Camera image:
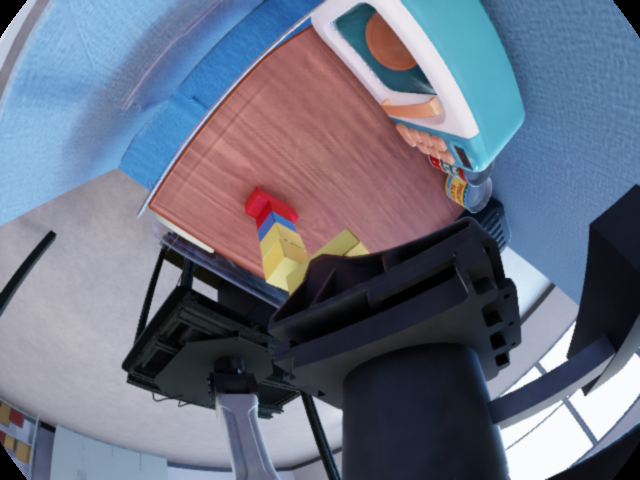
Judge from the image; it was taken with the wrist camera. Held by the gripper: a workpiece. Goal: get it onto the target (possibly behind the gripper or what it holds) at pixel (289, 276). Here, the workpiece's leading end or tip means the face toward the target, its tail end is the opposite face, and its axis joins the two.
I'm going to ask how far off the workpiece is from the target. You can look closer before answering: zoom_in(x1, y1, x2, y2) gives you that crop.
zoom_in(220, 140, 420, 340)
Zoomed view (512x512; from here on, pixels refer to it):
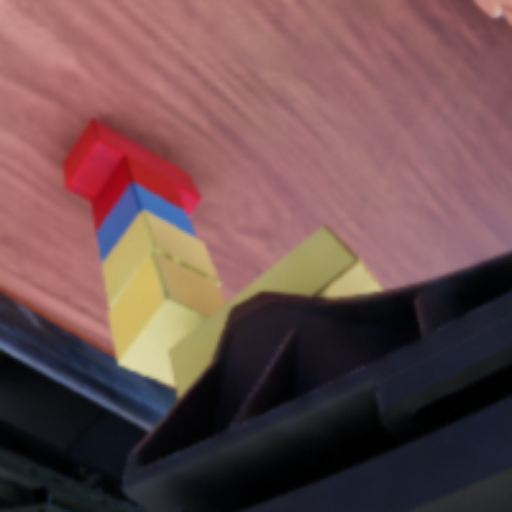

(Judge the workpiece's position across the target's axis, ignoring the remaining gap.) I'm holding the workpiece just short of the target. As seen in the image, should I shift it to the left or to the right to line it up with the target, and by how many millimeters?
To the left, 31.1 mm

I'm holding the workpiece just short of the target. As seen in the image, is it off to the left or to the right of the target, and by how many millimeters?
To the right, 31.1 mm

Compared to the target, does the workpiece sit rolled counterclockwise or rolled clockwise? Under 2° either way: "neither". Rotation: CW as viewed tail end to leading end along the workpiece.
Clockwise

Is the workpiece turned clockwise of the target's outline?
Yes.

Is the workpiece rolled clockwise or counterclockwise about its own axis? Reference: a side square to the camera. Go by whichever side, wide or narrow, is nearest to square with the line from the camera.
Counterclockwise

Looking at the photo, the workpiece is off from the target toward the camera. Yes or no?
Yes

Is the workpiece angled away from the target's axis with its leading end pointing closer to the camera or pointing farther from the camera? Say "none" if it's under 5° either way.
Farther

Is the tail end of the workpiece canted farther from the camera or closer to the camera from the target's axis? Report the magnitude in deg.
Closer, 11°
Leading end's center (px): x=273, y=319
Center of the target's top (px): x=178, y=348
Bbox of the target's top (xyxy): [115, 297, 240, 393]
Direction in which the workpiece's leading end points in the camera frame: [-0.22, -0.37, 0.90]
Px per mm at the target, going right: 3.1
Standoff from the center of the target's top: 10.9 mm
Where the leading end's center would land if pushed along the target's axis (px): x=262, y=298
